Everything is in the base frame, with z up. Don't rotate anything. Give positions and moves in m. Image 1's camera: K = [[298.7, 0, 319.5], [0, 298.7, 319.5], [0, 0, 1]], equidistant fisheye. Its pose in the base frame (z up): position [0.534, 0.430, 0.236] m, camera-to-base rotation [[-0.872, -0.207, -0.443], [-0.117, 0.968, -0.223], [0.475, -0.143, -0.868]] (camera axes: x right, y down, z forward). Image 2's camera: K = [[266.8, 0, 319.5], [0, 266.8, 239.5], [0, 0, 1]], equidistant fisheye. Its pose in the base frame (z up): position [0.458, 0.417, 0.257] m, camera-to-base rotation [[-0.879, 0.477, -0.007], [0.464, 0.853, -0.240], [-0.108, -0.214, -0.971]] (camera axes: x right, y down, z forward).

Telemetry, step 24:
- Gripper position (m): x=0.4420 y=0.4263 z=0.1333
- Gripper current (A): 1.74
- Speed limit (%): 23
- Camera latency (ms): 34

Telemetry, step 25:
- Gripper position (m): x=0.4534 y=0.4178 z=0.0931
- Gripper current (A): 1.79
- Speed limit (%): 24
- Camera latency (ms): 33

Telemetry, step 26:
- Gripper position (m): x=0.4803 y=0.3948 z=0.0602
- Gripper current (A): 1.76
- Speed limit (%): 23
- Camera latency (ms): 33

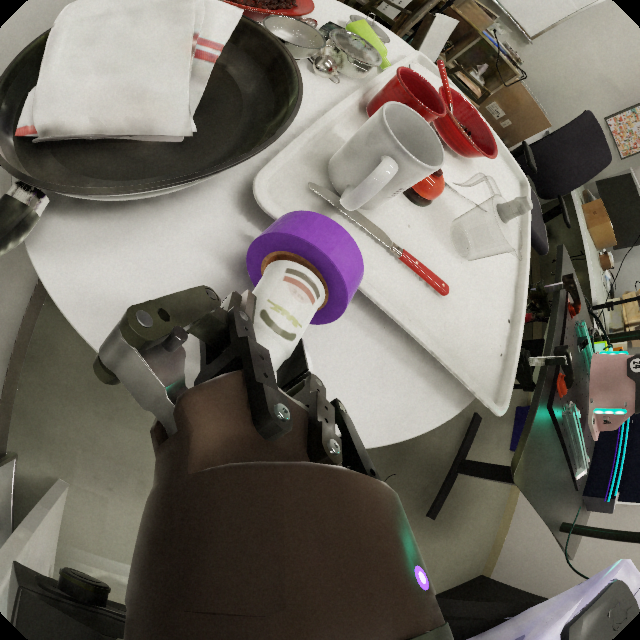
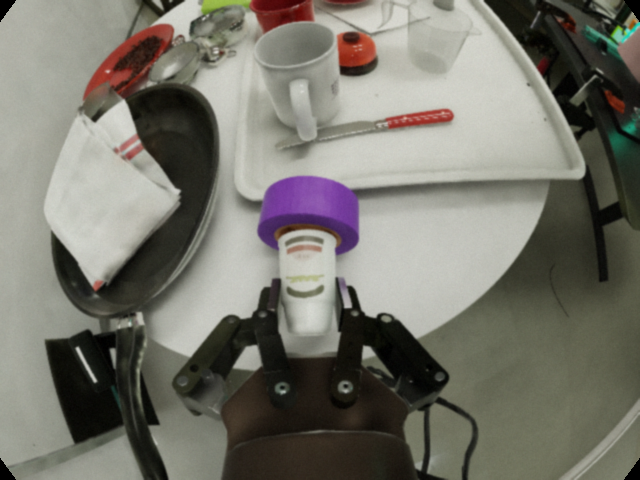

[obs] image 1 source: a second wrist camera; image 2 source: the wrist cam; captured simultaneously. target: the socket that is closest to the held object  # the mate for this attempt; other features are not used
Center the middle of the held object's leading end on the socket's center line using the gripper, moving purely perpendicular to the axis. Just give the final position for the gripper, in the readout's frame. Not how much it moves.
x=0.4813 y=0.3954 z=0.0554
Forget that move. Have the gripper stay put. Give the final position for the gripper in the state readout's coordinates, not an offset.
x=0.4803 y=0.3948 z=0.0602
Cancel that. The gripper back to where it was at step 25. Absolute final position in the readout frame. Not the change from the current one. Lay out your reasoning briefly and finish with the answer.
Now at x=0.4803 y=0.3948 z=0.0602
Move by x=-0.0269 y=0.0230 z=0.0329
x: 0.4803 - 0.0269 = 0.4534
y: 0.3948 + 0.0230 = 0.4178
z: 0.0602 + 0.0329 = 0.0931
Answer: x=0.4534 y=0.4178 z=0.0931
